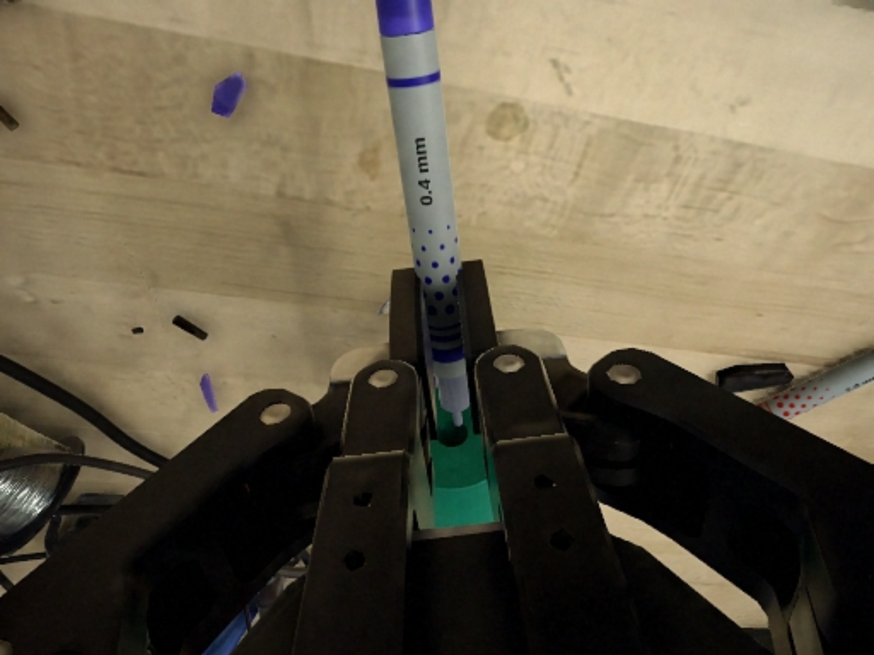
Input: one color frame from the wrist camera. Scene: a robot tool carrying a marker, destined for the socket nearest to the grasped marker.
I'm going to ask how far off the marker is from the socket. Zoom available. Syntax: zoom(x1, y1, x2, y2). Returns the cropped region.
zoom(380, 290, 560, 470)
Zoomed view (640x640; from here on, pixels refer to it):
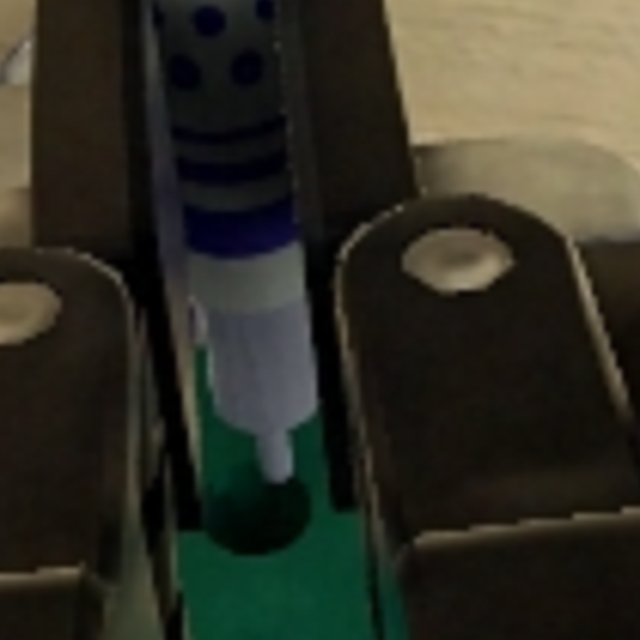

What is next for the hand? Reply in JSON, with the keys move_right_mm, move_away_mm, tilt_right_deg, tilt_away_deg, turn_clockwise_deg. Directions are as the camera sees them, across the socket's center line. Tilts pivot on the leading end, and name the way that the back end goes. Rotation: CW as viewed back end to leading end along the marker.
{"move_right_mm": -2.0, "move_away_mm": 0.0, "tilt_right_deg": 1, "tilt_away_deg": -11, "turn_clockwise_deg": 0}

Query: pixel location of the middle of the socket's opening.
(255, 508)

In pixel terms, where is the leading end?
(278, 478)

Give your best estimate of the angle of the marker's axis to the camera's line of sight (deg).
48°

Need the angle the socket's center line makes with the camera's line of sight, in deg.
36°

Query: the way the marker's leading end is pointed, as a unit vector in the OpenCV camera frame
[0.11, 0.83, 0.54]

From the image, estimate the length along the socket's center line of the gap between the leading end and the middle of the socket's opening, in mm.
3.7 mm

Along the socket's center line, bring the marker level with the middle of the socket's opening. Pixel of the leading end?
(280, 506)
